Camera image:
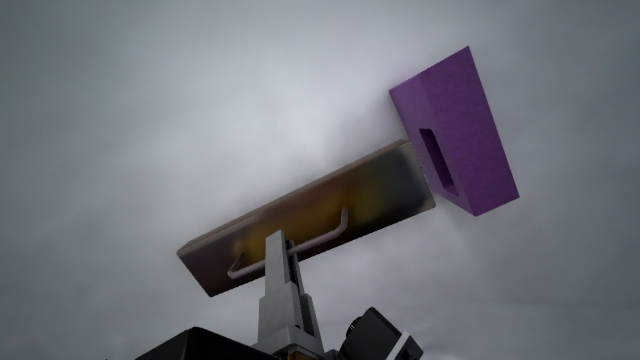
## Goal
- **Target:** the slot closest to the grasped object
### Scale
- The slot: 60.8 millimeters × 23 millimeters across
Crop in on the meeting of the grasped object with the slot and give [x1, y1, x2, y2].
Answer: [160, 50, 470, 360]
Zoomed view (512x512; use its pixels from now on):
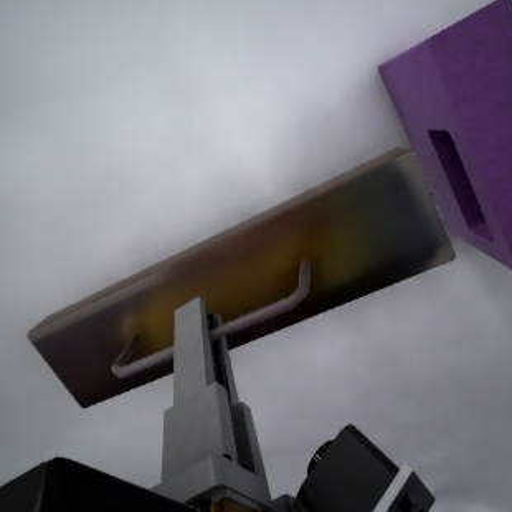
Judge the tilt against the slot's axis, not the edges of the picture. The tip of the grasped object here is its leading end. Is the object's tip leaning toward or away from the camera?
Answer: It's leaning toward the camera.
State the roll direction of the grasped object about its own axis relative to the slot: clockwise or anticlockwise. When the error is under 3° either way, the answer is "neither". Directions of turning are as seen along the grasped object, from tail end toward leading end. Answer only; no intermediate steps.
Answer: neither
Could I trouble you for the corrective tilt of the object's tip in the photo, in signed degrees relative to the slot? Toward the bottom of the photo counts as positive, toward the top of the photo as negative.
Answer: -3°
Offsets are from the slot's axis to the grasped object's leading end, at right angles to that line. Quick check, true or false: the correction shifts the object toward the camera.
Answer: False
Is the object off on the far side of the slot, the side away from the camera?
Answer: No
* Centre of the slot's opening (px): (460, 185)
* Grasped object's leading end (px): (429, 200)
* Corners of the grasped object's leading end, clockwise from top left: (400, 145), (414, 149), (459, 258), (442, 243)
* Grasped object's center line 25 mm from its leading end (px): (380, 222)
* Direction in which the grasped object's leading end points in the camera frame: [0.88, -0.43, -0.20]
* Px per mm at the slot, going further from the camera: 0.8
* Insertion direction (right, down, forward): [0.88, -0.46, -0.14]
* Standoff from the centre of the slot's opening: 18.1 mm
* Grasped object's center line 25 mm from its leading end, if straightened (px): (381, 224)
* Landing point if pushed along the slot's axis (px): (465, 183)
